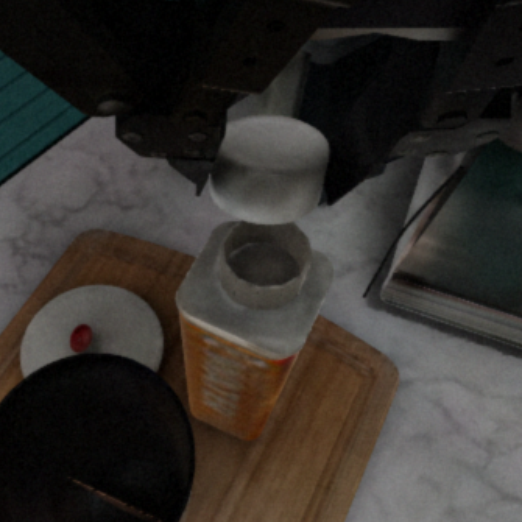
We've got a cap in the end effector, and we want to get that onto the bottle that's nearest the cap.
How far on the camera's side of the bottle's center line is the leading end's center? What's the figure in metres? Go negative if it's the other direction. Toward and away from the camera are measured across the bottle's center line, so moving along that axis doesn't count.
-0.0137

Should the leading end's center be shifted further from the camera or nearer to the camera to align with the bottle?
nearer

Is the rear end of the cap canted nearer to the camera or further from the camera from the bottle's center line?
further

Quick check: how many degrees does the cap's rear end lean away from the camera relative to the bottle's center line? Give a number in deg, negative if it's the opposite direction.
14
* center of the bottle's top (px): (265, 250)
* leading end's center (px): (263, 192)
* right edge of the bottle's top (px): (312, 257)
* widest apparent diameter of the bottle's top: 92 px
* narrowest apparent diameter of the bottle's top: 74 px
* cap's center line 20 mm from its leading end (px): (271, 143)
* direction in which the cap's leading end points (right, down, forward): [0.00, 0.64, 0.77]
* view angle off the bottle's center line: 36 degrees
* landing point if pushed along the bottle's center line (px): (258, 222)
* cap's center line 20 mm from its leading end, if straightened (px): (270, 152)
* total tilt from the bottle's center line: 14 degrees
